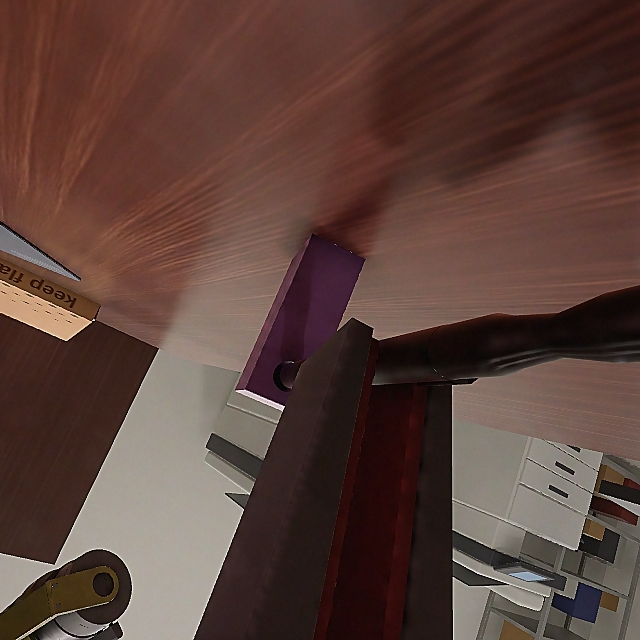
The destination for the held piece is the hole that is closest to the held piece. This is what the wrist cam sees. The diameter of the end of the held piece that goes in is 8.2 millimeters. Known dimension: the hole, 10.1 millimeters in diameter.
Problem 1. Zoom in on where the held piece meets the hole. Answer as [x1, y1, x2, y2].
[230, 330, 330, 430]
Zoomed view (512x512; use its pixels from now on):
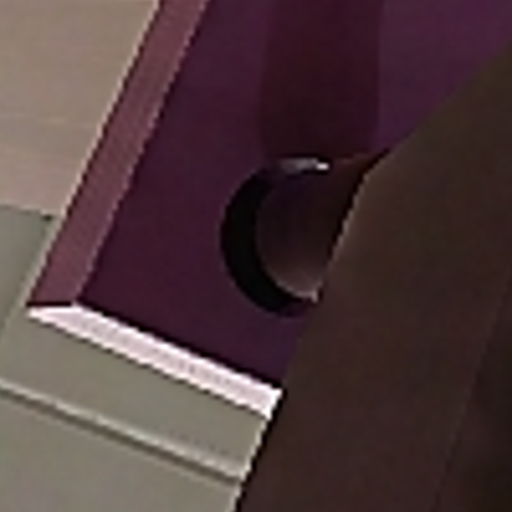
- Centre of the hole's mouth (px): (299, 238)
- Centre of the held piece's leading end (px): (313, 234)
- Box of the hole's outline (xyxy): [221, 159, 376, 318]
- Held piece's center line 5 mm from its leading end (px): (337, 230)
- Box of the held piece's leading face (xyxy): [250, 168, 376, 299]
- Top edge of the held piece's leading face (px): (314, 168)
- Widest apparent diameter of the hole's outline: 159 px
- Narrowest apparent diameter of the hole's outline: 154 px
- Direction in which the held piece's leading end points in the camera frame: [-0.34, 0.15, 0.93]
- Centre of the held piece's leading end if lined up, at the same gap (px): (310, 236)
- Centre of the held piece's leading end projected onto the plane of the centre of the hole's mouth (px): (303, 236)
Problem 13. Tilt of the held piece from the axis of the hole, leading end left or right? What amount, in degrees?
Left, 6°
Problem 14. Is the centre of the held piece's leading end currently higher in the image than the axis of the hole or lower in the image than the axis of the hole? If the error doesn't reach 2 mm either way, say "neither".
neither
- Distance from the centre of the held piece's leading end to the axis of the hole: 0.3 mm
